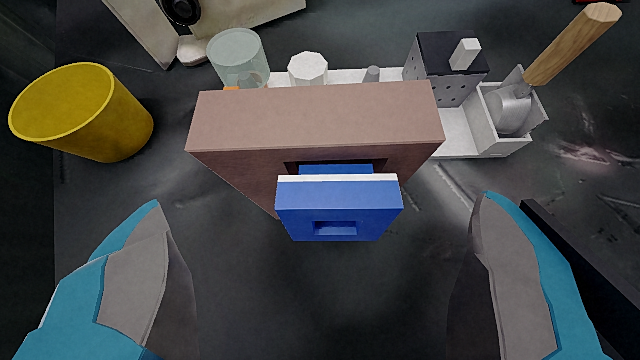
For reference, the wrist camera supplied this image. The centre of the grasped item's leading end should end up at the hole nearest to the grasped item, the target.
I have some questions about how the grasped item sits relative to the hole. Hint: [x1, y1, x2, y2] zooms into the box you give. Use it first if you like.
[220, 70, 470, 320]
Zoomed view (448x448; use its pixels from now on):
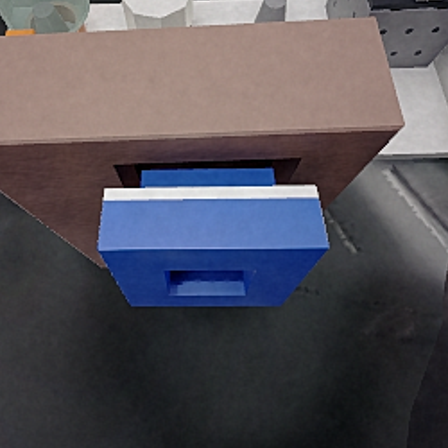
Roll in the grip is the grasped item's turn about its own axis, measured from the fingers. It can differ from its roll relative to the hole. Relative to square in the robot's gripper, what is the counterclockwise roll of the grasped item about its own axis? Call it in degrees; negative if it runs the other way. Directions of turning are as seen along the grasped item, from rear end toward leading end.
-1
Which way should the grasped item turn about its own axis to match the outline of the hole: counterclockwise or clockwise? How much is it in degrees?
1° counterclockwise
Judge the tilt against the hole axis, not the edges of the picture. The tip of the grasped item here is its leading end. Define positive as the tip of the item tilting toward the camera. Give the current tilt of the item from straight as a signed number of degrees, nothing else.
-9
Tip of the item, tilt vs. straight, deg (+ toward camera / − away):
-9°
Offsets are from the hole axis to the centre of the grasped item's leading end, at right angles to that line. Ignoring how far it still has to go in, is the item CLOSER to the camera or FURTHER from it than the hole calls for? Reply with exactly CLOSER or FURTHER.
CLOSER
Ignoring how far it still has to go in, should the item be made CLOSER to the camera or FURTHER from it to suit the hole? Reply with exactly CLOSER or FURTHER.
FURTHER
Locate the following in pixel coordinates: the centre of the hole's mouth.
(205, 196)
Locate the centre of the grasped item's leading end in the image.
(205, 200)
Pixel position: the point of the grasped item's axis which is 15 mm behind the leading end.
(207, 252)
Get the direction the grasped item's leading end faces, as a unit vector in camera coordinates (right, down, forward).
[0.00, -0.86, 0.50]
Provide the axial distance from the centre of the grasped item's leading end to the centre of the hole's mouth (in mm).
4.3
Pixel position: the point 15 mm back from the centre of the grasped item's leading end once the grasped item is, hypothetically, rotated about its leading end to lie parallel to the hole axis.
(207, 255)
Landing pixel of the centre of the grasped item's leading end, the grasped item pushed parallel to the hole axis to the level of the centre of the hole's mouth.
(204, 186)
